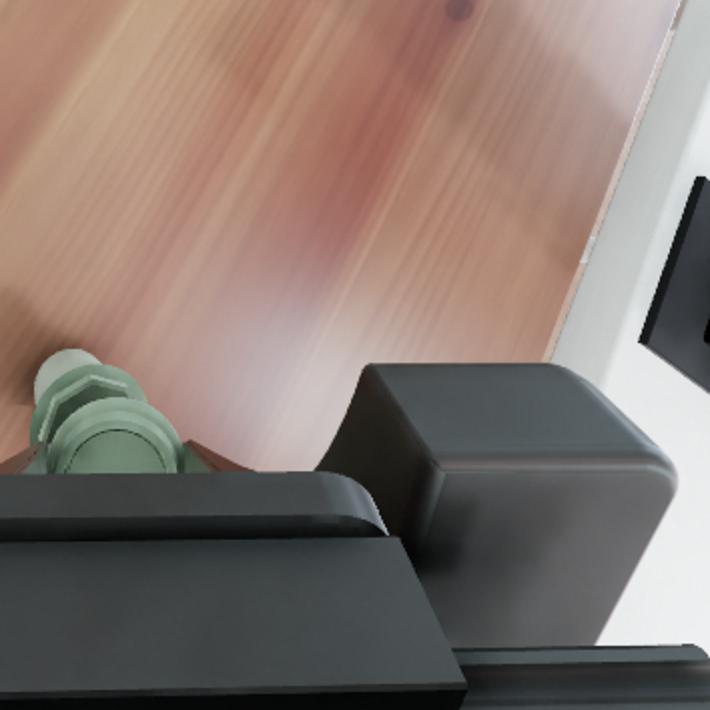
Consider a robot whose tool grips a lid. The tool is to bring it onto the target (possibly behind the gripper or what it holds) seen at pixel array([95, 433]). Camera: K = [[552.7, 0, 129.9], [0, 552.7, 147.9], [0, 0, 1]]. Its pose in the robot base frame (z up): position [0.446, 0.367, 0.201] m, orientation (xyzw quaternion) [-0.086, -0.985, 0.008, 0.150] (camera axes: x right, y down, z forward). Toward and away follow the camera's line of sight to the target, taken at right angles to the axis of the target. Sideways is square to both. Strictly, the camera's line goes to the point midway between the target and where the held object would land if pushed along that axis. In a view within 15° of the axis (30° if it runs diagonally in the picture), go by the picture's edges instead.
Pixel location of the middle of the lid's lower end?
(116, 468)
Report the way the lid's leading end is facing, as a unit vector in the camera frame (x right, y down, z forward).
[-0.03, 0.05, 1.00]
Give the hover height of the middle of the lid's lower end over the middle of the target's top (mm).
14 mm
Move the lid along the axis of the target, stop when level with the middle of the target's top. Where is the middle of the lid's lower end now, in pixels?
(102, 442)
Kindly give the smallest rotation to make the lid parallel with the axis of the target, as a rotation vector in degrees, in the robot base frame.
[-3, -15, 0]
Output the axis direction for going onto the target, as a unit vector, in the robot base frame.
[0.00, 0.00, -1.00]
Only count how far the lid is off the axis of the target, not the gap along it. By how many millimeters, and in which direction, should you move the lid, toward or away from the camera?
4 mm toward the camera
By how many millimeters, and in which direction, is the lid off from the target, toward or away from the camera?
4 mm away from the camera
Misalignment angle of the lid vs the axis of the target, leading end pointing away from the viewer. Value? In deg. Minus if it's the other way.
7
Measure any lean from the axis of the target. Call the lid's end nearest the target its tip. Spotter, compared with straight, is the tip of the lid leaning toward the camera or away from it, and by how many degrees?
Away from the camera, 7°
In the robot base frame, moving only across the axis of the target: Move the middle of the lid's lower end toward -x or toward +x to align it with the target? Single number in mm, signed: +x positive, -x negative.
2
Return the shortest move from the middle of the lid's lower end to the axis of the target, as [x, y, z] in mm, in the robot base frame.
[1.7, -3.2, 0.0]
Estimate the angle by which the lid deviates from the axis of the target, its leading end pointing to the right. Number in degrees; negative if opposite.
14
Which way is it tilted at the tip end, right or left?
right
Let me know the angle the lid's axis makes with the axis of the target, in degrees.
15°
